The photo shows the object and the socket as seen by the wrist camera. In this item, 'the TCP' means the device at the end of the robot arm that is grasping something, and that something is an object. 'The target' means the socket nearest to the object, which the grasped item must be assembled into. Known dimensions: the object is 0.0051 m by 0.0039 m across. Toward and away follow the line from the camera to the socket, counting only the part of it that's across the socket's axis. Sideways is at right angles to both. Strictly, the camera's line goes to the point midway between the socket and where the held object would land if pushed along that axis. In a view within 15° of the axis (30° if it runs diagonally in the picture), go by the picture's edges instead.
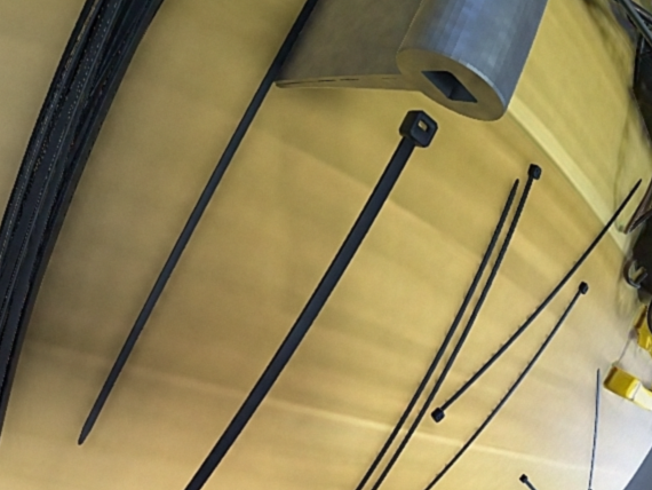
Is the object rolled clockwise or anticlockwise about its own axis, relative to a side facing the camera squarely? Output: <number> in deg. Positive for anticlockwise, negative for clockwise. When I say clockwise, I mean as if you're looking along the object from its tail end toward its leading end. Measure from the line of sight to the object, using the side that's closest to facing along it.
-30.5
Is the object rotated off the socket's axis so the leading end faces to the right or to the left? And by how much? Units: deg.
Right, 1.6 degrees
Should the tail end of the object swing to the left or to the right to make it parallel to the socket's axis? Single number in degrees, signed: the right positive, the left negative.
1.6
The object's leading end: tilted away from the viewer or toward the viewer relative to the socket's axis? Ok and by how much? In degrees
0.0 degrees
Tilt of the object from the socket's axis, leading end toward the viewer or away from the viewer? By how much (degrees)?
0.0 degrees
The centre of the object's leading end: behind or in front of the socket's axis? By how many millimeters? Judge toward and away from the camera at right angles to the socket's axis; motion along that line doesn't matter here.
Behind, 3.8 mm
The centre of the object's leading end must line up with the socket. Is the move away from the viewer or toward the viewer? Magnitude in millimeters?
Toward, 3.8 mm
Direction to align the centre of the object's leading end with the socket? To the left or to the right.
Right
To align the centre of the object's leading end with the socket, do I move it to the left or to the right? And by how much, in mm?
Right, 1.7 mm
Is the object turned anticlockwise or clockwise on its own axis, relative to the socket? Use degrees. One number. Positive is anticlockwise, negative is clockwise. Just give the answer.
7.3
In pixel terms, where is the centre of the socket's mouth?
[449, 86]
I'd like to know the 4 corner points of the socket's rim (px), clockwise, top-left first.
[419, 70], [449, 70], [479, 103], [449, 100]
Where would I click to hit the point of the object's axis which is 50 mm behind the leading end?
[286, 355]
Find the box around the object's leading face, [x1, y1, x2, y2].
[408, 107, 440, 125]
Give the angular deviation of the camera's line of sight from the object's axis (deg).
70.3 degrees
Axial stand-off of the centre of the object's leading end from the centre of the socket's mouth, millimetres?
6.1 mm
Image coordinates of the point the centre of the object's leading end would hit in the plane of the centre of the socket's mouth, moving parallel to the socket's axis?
[437, 89]
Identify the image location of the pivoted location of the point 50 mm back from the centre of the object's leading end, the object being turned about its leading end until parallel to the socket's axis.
[292, 359]
